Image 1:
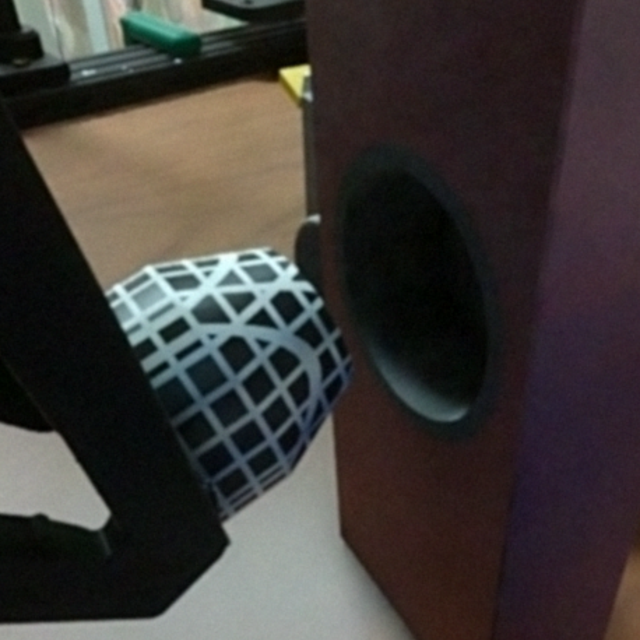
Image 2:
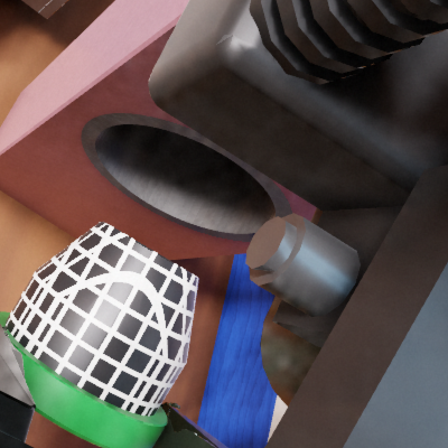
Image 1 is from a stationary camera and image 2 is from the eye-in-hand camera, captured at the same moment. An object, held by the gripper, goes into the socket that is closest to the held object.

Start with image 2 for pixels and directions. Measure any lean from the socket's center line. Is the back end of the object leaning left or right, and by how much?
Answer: Left, 4°
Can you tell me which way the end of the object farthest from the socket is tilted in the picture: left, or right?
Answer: Left
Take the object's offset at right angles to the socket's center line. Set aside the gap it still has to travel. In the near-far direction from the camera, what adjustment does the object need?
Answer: Move it farther from the camera.
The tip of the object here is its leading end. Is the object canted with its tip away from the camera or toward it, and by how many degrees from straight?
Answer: Tip toward the camera, 17°
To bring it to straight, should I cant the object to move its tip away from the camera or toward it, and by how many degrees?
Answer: Tip away from the camera, 17°
